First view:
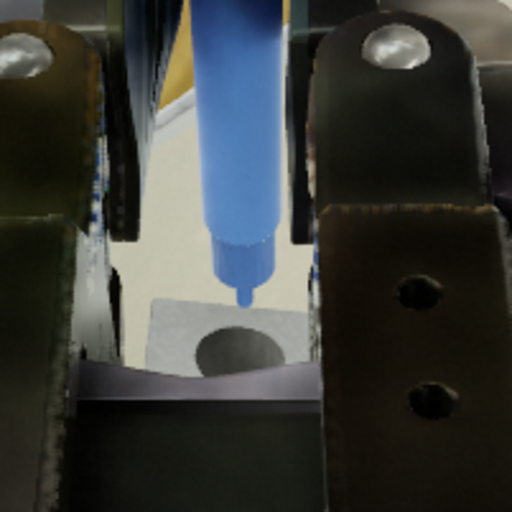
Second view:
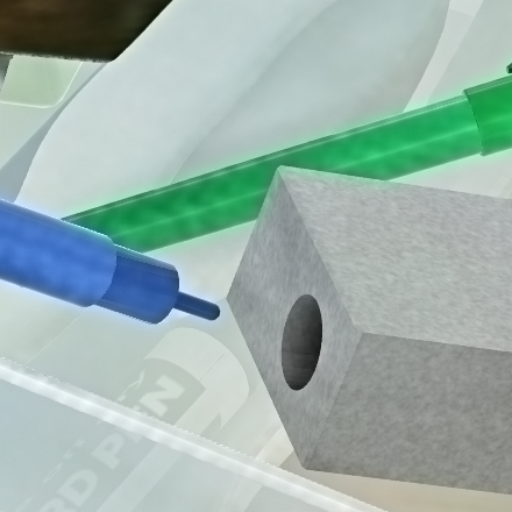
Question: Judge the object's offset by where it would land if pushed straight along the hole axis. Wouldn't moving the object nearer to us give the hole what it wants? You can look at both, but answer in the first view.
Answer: No

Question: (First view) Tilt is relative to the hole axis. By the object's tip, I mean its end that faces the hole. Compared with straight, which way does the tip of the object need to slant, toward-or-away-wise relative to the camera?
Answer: Toward the camera

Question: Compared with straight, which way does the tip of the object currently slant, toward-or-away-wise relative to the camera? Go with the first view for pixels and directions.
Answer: Away from the camera

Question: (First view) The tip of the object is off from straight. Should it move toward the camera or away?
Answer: toward

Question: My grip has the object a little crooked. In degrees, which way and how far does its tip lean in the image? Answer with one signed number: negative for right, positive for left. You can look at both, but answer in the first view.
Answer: -4.9°

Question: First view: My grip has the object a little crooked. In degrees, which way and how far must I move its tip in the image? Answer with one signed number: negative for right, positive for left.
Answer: 4.9°

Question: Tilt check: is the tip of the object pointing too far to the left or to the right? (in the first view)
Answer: right
